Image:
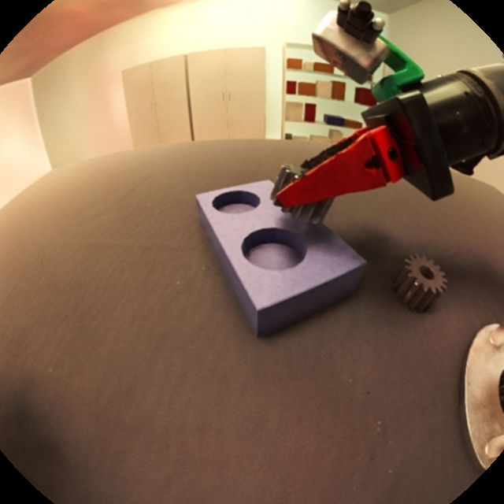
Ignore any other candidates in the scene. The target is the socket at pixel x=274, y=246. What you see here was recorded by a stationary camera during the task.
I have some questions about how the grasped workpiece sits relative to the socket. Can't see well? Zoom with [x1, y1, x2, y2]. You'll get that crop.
[190, 150, 360, 320]
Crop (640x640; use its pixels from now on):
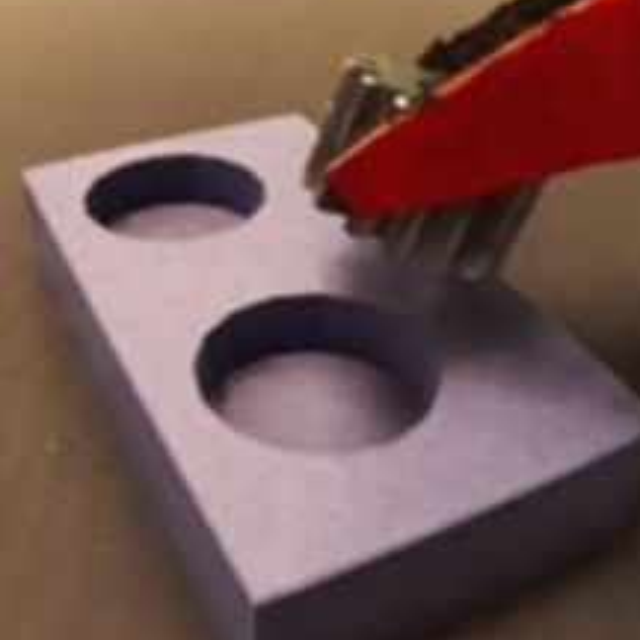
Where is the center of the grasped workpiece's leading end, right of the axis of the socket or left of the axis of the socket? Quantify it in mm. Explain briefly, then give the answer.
Lower end at (402, 216), socket at (317, 365)
Gap along the axis ≈ 16.1 mm
Pushed straight in, it lands at (394, 285)
Its miss has a component of 68.5 px right
Scale that way ≈ 5.27 px/mm
Offset = 68.5 / 5.27 = 13.0 mm
Answer: right, 13.0 mm
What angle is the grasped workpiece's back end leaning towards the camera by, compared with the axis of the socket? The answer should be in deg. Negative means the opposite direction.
-7
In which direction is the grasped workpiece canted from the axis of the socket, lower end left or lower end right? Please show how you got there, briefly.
Lower end at (402, 216)
10 mm back along its center line: (423, 171)
If it were straight, that would be at (408, 170)
The difference has a component of 16.2 px right
At about 5.36 px/mm, that's 16.2 / 5.36 = 3.0 mm
Its back end leans asin(3.0 / 10) = 17° that way, so its lower end points left
Answer: left
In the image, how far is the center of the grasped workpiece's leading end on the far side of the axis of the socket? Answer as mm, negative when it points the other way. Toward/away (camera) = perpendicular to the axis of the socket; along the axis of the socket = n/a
27.4
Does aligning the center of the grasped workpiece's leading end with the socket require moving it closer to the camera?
yes
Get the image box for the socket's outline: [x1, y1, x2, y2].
[194, 294, 441, 454]
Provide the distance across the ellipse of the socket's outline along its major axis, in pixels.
247 px
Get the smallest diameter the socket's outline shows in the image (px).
160 px
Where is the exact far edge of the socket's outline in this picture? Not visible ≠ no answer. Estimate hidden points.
(328, 294)
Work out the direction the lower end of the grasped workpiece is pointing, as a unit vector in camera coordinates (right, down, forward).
[-0.31, 0.75, 0.58]
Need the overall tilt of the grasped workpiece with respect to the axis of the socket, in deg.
19°
